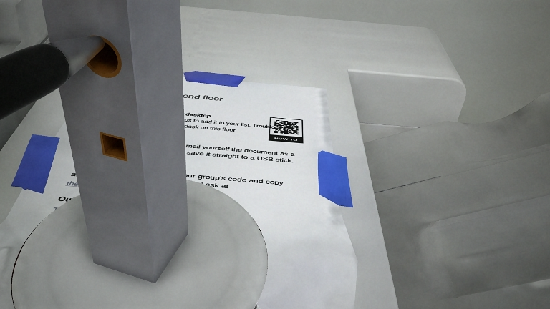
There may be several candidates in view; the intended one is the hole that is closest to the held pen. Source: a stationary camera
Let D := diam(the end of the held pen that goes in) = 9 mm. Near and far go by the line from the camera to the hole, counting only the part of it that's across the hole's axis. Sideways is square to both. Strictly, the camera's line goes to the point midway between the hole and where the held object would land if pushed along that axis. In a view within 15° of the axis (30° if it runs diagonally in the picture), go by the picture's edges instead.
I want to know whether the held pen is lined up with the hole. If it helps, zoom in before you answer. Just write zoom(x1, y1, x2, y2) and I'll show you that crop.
zoom(20, 0, 150, 130)
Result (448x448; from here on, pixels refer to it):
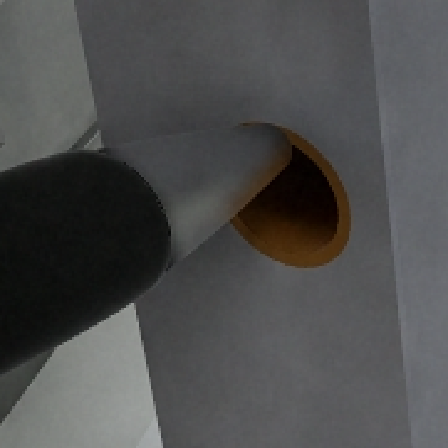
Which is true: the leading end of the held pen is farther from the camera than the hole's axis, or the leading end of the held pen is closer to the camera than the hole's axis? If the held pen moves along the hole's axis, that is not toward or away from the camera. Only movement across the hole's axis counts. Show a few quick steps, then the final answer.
Leading end at [272, 146], hole at [280, 196]
Gap along the axis ≈ 0.3 mm
Pushed straight in, it lands at [274, 144]
Its miss has a component of 26.5 px closer to the camera
Scale that way ≈ 9.82 px/mm
Offset = 26.5 / 9.82 = 2.7 mm
Answer: Closer
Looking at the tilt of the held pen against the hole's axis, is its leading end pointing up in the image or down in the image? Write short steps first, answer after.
Leading end at [272, 146]
20 mm back along its center line: [90, 230]
If it were straight, that would be at [95, 263]
The difference has a component of 29.9 px up in the image
At about 16.5 px/mm, that's 29.9 / 16.5 = 1.8 mm
Its tail end leans asin(1.8 / 20) = 5° that way, so its leading end points down in the image
Answer: Down
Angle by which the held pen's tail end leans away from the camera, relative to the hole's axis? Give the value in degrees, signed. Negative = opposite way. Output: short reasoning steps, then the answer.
If it were straight, the held pen would be seen about 43° from end-on
It's seen about 39° from end-on
Its tail end leans 43 - 39 = 4° closer to the camera, so its leading end points farther from the camera
Answer: -4
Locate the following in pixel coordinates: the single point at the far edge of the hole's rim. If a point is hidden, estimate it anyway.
[242, 222]
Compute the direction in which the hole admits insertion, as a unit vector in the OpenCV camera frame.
[0.31, -0.55, 0.77]
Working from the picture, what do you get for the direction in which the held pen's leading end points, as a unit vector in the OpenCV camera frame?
[0.30, -0.45, 0.84]
